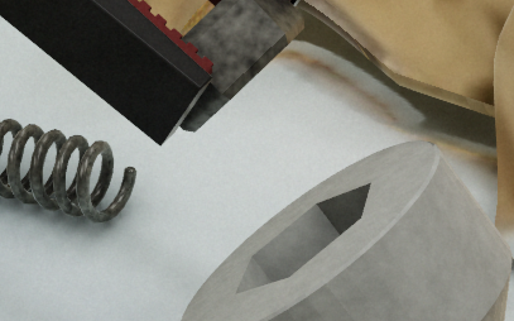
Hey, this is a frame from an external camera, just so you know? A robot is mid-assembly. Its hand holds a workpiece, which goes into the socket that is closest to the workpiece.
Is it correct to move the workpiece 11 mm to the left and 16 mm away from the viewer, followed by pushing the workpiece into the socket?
Not yet. That move goes the wrong way. Tilt the workpiece's rear end 6° to the right and 7° toward the viewer, pivoting on its leading end. Shift the workpiece 11 mm to the left and 16 mm toward the viewer. Then slide it straight in.
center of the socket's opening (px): (303, 238)
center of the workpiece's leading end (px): (250, 79)
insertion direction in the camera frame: [0.61, 0.77, 0.20]
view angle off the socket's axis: 75°
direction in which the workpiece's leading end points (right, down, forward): [0.69, 0.72, 0.07]
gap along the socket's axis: 30 mm
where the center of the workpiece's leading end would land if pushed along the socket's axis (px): (333, 191)
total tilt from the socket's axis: 9°
